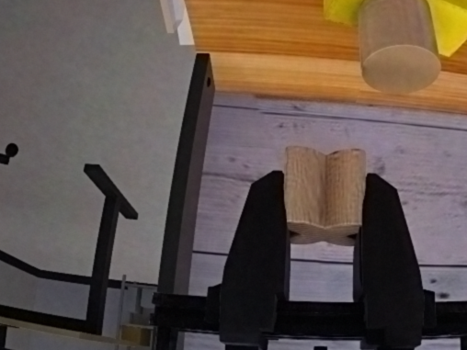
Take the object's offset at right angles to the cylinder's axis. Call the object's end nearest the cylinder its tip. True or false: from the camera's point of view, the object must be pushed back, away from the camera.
False
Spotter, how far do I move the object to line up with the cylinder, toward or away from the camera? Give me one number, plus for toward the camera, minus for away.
+7.2 mm
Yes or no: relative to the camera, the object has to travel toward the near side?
Yes
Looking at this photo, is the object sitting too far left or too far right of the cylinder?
It's sitting too far left.
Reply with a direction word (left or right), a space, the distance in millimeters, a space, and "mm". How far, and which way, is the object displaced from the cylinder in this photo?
left 27.3 mm
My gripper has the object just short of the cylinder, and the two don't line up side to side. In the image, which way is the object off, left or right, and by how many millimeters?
Left, 27.3 mm
